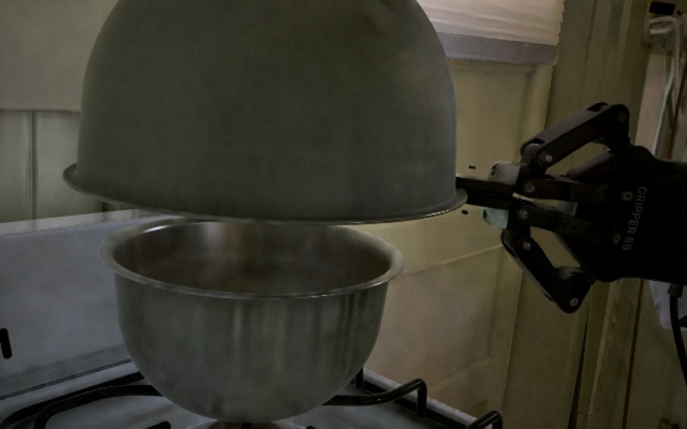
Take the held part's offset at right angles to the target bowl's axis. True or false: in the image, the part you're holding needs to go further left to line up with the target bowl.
True
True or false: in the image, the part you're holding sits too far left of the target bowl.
False
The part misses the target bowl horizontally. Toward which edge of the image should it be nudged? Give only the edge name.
left
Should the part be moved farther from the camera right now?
Yes
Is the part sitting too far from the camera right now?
No
